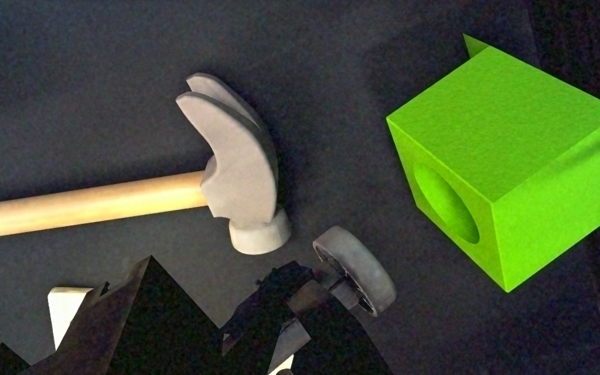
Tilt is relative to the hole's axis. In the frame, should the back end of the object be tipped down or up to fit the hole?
up
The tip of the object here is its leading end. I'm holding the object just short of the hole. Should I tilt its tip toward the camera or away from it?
Toward the camera.
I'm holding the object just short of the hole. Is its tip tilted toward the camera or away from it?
Away from the camera.
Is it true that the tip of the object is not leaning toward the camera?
Yes
